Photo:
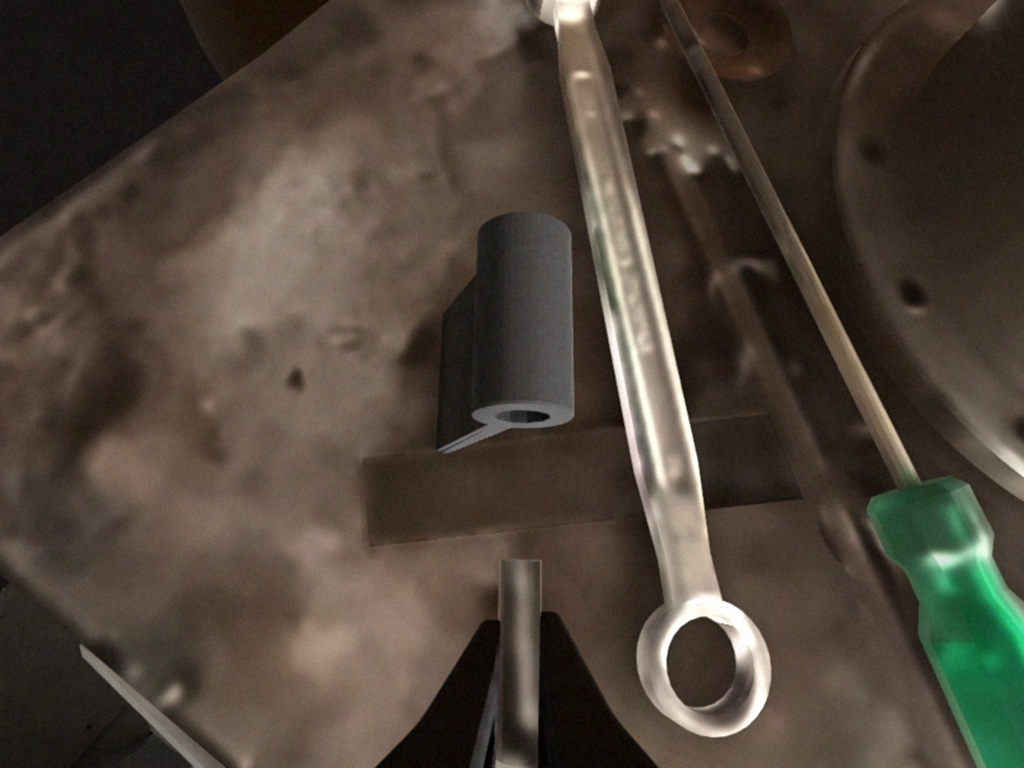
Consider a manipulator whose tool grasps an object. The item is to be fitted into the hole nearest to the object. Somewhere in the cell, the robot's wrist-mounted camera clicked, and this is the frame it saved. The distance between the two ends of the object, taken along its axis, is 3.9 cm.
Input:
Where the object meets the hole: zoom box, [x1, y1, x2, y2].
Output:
[240, 238, 770, 768]
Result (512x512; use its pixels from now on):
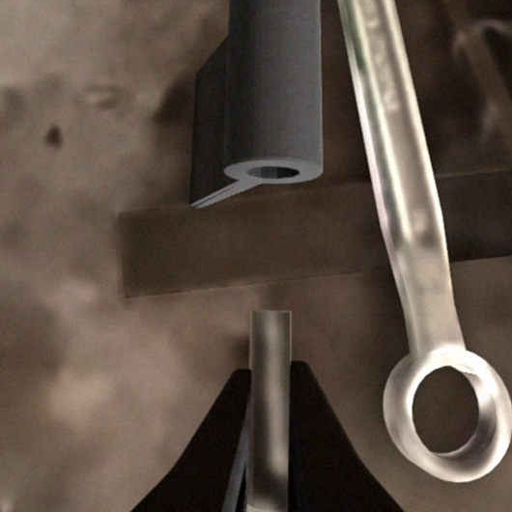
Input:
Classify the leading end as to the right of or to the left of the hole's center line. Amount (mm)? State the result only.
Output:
Left, 0.2 mm
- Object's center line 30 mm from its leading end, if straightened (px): [269, 485]
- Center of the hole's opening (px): [272, 172]
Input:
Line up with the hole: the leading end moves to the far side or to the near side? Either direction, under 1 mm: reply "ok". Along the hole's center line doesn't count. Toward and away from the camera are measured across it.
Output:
Far side
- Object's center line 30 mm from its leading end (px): [269, 484]
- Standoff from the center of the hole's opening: 28.0 mm
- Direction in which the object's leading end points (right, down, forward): [0.01, -0.96, 0.26]
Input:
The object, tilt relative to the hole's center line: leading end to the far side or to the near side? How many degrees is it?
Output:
Near side, 2 degrees
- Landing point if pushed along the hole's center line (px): [272, 170]
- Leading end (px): [270, 310]
